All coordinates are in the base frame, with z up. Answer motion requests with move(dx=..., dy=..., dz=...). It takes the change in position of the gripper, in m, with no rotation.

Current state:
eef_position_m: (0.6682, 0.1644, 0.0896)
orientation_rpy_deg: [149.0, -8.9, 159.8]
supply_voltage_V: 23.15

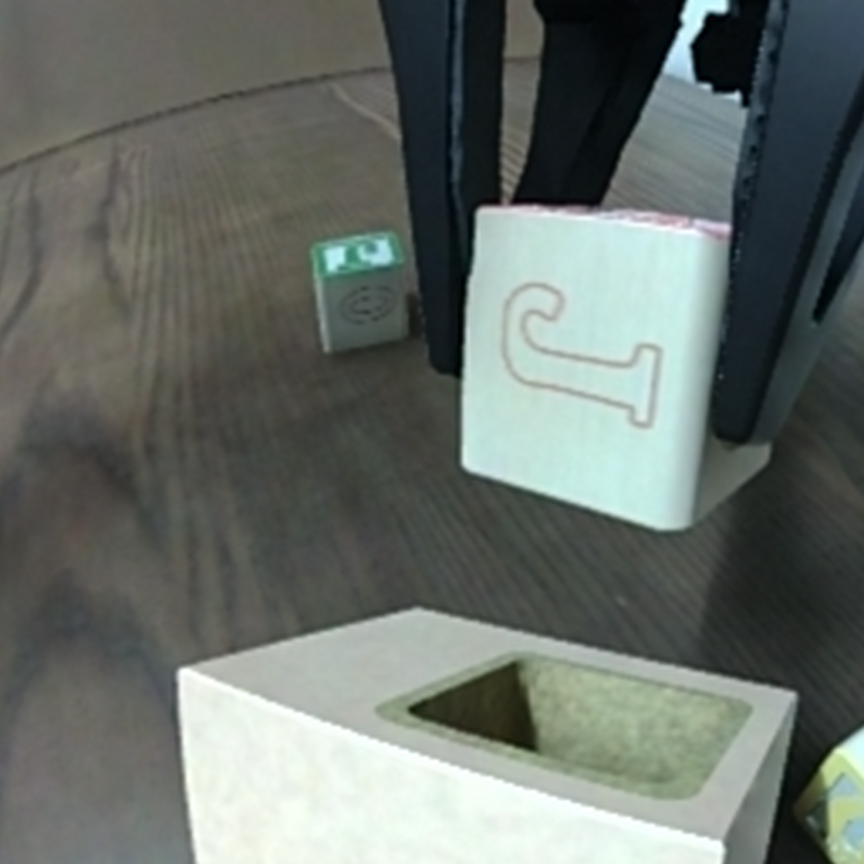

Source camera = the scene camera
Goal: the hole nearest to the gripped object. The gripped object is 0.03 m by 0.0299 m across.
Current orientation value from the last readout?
[149.0, -8.9, 159.8]
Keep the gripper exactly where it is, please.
move(dx=0.0000, dy=0.0000, dz=0.0000)
